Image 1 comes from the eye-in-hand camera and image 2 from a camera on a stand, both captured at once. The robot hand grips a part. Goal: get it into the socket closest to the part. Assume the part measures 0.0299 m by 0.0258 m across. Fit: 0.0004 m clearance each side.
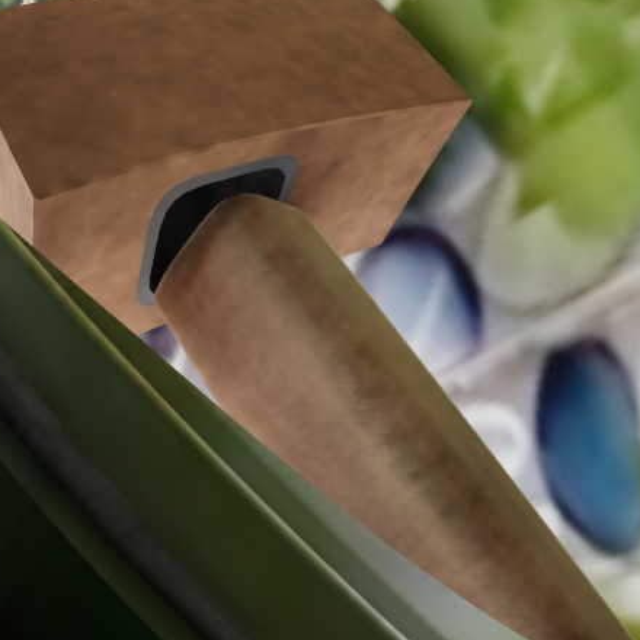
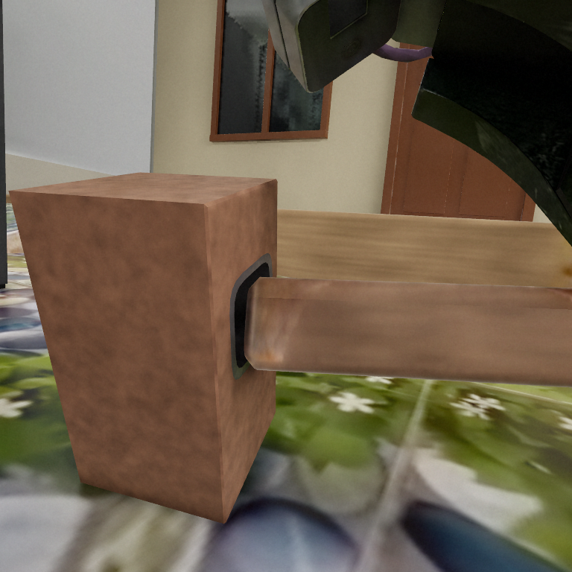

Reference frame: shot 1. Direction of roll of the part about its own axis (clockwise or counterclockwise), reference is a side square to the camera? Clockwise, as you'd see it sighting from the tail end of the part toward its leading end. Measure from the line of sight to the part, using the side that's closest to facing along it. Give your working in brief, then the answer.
Across its leading end, its midline runs from (186, 297) to (266, 197)
Square to the camera, that would run from (169, 289) to (281, 209)
So it's rolled about 27° counterclockwise
=> Counterclockwise

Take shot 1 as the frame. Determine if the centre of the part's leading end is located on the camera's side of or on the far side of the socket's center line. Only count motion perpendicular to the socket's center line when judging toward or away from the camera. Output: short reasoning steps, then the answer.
Shot 1: leading end at (224, 248), socket at (215, 232)
Shot 2: leading end at (255, 324), socket at (254, 312)
Let g be the gap along the axis, d the offset away from shot 1's camera, and s the offset to the right in shot 1
s ≈ -0.2 mm
In shot 1 it looks 3.7 mm out along the axis: 0.86 g + 0.51 d = 3.7
In shot 2 it looks 3.4 mm across the axis (down is positive): 0.86 d + 0.51 s = 3.4
Solving: g = 1.9 mm, d = 4.1 mm
=> Far side

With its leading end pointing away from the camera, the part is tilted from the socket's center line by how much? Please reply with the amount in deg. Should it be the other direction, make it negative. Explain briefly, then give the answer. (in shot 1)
If it were straight, the part would be seen about 61° from end-on
It's seen about 54° from end-on
Its tail end leans 61 - 54 = 7° towards the camera, so its leading end points away from the camera
=> +7

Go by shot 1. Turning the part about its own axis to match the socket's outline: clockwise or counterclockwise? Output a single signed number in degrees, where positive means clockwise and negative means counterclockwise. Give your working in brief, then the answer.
Across its leading end, its midline runs from (186, 297) to (266, 197)
Matched to the socket, that would run from (214, 294) to (236, 197)
So it's rolled about 31° clockwise
=> -31
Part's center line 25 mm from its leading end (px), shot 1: (287, 339)
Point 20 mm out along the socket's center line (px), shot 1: (268, 310)
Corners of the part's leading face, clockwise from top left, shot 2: (246, 277), (267, 292), (263, 362), (240, 365)
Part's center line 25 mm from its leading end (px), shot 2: (340, 327)
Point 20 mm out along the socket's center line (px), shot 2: (318, 321)
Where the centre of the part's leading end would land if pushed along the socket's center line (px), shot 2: (250, 323)
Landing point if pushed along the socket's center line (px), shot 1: (220, 242)
